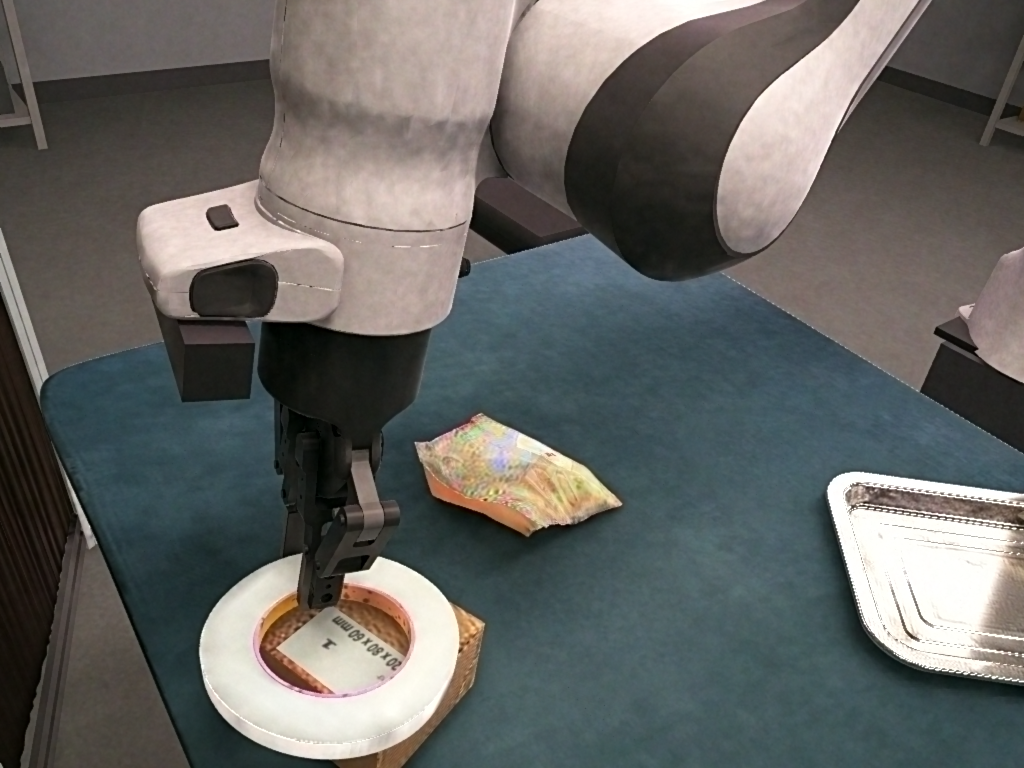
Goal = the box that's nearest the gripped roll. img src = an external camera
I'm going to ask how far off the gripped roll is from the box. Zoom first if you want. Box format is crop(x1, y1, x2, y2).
crop(0, 228, 540, 768)
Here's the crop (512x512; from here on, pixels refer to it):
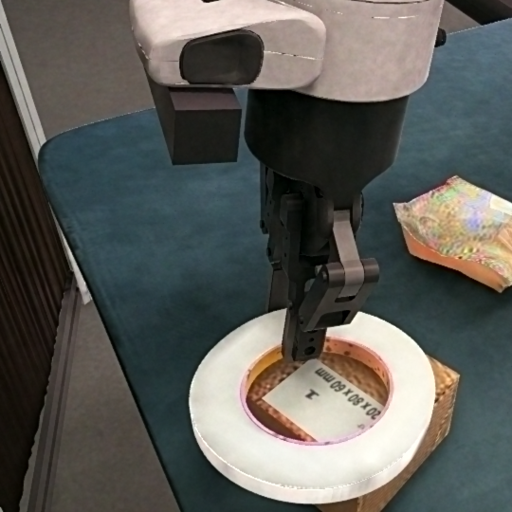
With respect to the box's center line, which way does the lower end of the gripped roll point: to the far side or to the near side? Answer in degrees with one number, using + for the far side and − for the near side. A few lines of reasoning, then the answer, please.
Lower end at (318, 399)
10 mm back along its center line: (320, 386)
If it were straight, that would be at (317, 387)
The difference has a component of 1.1 px to the far side
At about 1.56 px/mm, that's 1.1 / 1.56 = 0.7 mm
Its top leans asin(0.7 / 10) = 4° that way, so its lower end points to the near side
Final answer: -4
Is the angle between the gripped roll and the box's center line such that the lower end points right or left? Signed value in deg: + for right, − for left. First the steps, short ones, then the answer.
Lower end at (318, 399)
10 mm back along its center line: (320, 386)
If it were straight, that would be at (317, 387)
The difference has a component of 2.5 px right
At about 1.96 px/mm, that's 2.5 / 1.96 = 1.3 mm
Its top leans asin(1.3 / 10) = 7° that way, so its lower end points left
Final answer: -7
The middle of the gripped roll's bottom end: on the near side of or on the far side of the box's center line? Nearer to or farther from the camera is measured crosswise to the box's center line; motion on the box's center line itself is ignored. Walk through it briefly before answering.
Lower end at (318, 399), box at (336, 372)
Gap along the axis ≈ 11.8 mm
Pushed straight on, it lands at (319, 413)
Its miss has a component of 39.1 px to the near side
Scale that way ≈ 1.48 px/mm
Offset = 39.1 / 1.48 = 26.4 mm
Final answer: Near side
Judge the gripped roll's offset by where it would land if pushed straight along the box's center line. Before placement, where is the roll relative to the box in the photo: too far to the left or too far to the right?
It's too far to the left.
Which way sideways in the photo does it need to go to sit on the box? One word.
right
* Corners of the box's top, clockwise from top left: (207, 370), (317, 284), (461, 374), (360, 483)
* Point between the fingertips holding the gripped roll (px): (294, 326)
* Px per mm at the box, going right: 1.8
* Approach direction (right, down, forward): [-0.08, 0.81, 0.58]
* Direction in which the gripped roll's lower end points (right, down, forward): [-0.19, 0.85, 0.49]
